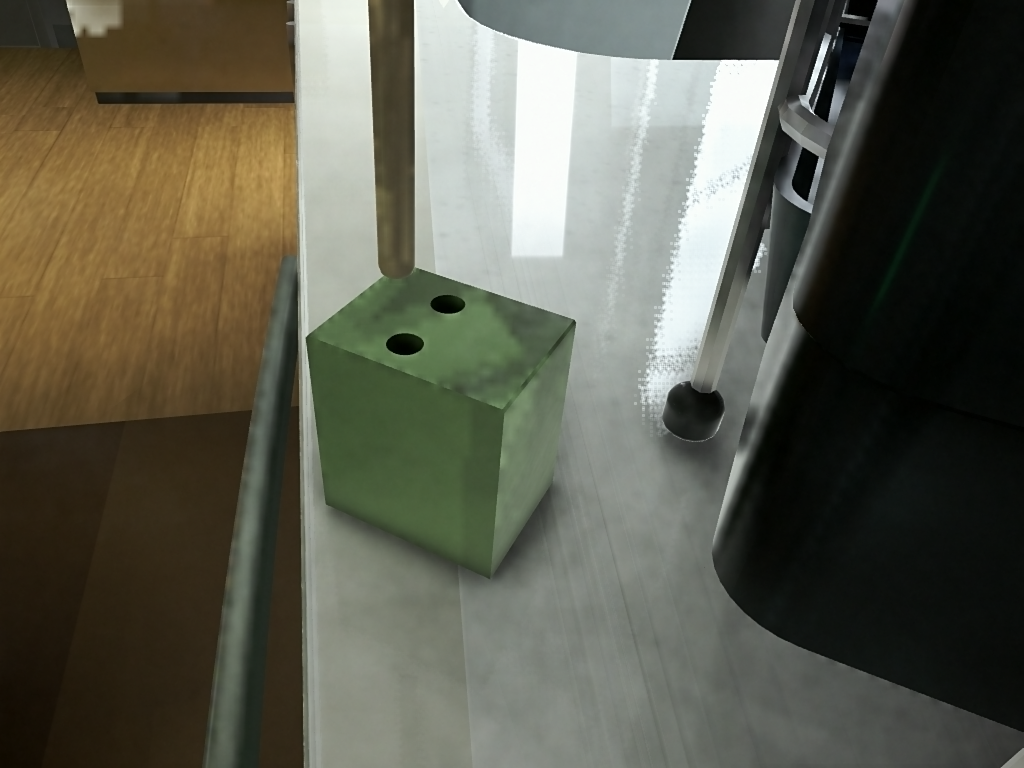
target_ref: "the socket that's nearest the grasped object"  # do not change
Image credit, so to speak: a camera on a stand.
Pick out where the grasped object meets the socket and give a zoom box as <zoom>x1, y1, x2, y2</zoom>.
<zoom>150, 120, 560, 530</zoom>
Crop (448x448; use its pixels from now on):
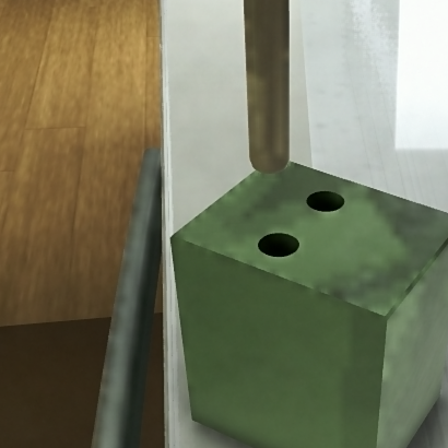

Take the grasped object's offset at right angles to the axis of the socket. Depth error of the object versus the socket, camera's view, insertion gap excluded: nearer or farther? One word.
nearer

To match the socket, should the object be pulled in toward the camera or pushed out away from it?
Pushed out

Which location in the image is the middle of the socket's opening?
(278, 244)

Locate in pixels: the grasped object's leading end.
(269, 167)

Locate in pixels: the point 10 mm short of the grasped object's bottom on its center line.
(268, 104)

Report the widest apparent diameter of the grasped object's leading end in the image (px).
39 px

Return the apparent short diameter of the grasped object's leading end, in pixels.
20 px

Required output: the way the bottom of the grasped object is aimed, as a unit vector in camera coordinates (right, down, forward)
[-0.08, 0.77, 0.63]

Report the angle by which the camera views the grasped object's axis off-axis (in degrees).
59°

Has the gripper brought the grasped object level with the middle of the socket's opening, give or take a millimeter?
no

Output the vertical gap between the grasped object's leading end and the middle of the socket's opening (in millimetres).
16.8 mm

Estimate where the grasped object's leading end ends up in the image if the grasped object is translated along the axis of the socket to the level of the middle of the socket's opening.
(272, 258)
